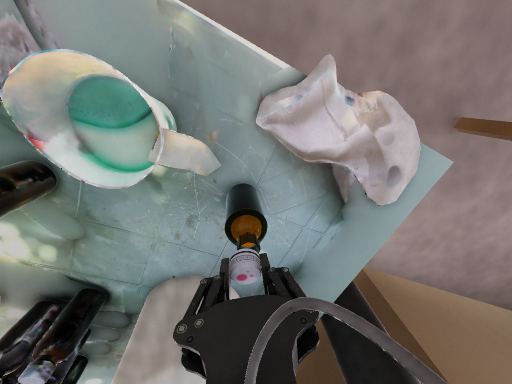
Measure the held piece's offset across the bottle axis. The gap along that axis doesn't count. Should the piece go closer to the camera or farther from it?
Closer

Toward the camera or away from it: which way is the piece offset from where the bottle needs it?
Away

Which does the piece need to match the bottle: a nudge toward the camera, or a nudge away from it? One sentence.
It needs a nudge toward the camera.

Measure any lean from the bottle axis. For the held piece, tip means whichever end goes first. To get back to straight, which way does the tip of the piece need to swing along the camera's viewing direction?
Away from the camera

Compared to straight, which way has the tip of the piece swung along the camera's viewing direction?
Toward the camera

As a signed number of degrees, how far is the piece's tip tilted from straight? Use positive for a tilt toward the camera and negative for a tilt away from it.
+7°

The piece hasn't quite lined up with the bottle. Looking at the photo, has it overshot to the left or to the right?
It has overshot to the left.

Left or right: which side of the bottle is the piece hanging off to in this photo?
left

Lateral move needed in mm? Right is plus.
4.8 mm
